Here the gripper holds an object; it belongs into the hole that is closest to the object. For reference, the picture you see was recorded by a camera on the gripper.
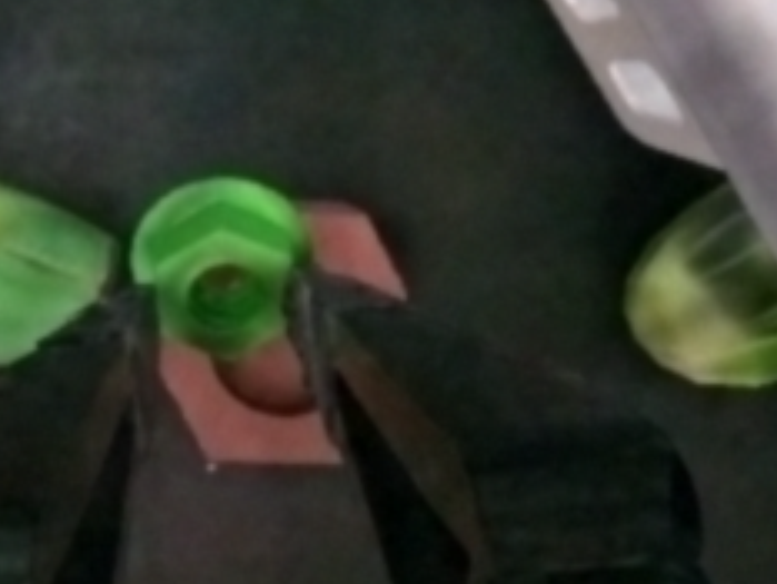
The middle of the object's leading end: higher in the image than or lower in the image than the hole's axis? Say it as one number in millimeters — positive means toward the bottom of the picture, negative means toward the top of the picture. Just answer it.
-21

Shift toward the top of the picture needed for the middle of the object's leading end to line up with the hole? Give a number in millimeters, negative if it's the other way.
-21

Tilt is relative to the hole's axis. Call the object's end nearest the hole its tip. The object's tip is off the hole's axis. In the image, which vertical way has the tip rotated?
Up

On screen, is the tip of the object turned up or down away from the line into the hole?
up
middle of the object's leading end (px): [222, 259]
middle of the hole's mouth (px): [287, 339]
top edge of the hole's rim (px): [287, 260]
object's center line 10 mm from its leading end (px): [224, 287]
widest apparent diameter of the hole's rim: 159 px
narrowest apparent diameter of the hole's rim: 155 px
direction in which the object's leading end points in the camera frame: [-0.07, -0.44, 0.90]
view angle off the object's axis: 30 degrees

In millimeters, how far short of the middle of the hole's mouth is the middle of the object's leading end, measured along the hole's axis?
Can't tell exactly when looking along the axis: roughly 9 to 29 mm. A side view would settle it.
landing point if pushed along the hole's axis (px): [221, 242]
